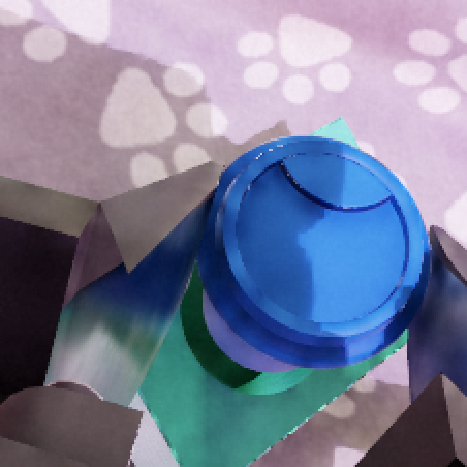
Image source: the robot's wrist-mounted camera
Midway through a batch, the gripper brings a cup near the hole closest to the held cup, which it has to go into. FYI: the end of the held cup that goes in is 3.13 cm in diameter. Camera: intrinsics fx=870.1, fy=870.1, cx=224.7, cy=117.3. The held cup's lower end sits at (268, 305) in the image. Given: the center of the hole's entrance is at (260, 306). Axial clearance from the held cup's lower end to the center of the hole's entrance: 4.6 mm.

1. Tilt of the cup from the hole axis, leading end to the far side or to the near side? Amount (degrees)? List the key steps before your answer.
Leading end at (268, 305)
30 mm back along its center line: (302, 261)
If it were straight, that would be at (334, 293)
The difference has a component of 23.0 px to the near side
At about 5.31 px/mm, that's 23.0 / 5.31 = 4.3 mm
Its tail end leans asin(4.3 / 30) = 8° that way, so its leading end points to the far side
So: 8 degrees to the far side
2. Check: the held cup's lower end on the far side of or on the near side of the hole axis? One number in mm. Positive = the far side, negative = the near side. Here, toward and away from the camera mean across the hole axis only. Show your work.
Leading end at (268, 305), hole at (260, 306)
Gap along the axis ≈ 4.6 mm
Pushed straight in, it lands at (259, 306)
Its miss has a component of 0.3 px to the near side
Scale that way ≈ 4.51 px/mm
Offset = 0.3 / 4.51 = 0.1 mm
So: -0.1
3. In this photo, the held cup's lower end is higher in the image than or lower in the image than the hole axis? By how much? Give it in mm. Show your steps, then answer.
Leading end at (268, 305), hole at (260, 306)
Gap along the axis ≈ 4.6 mm
Pushed straight in, it lands at (259, 306)
Its miss has a component of 0.3 px toward the bottom of the picture
Scale that way ≈ 4.98 px/mm
Offset = 0.3 / 4.98 = 0.1 mm
So: 0.1 mm lower
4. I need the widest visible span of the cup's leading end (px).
137
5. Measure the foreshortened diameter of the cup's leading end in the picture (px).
128
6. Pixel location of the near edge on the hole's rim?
(180, 320)
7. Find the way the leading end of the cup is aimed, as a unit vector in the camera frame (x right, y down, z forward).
[-0.15, 0.44, 0.88]
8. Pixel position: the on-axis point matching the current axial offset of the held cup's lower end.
(268, 305)
